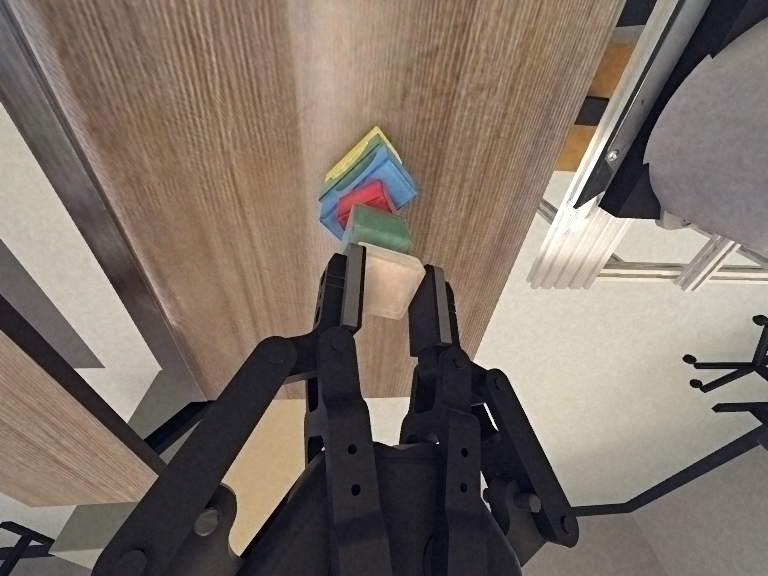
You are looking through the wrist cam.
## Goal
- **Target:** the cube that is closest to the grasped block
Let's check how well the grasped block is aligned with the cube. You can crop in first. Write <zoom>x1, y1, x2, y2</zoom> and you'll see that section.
<zoom>310, 220, 440, 350</zoom>
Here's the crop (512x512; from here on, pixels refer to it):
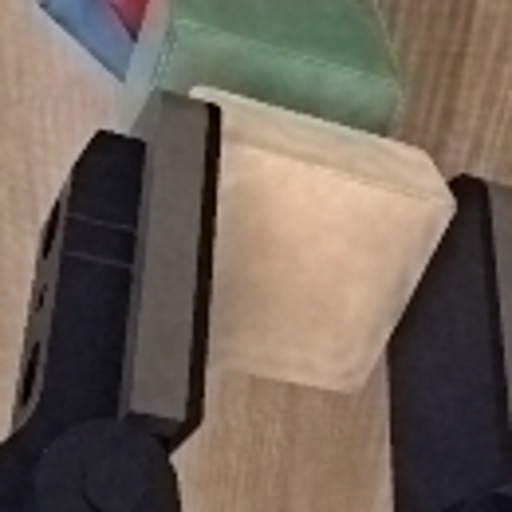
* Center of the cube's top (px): [255, 156]
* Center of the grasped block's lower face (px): [268, 215]
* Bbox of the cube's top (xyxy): [106, 18, 413, 271]
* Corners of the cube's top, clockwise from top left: [170, 18], [413, 88], [326, 271], [106, 219]
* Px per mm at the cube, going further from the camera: 6.7
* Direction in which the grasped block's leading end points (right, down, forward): [-0.19, -0.54, 0.82]
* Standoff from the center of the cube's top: 5 mm
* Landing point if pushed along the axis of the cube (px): [266, 191]

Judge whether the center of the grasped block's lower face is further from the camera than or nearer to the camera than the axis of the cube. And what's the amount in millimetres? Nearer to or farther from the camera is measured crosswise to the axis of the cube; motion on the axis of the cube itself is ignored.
6 mm further

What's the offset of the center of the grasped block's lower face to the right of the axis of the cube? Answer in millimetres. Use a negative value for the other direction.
1

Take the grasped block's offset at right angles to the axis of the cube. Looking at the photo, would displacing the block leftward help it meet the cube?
Yes

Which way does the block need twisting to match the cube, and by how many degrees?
Counterclockwise, 3°

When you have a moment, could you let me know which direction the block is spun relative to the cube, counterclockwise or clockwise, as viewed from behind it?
Clockwise

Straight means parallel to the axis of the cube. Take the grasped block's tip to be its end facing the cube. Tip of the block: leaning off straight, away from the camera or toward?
Away

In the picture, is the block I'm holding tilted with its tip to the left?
Yes
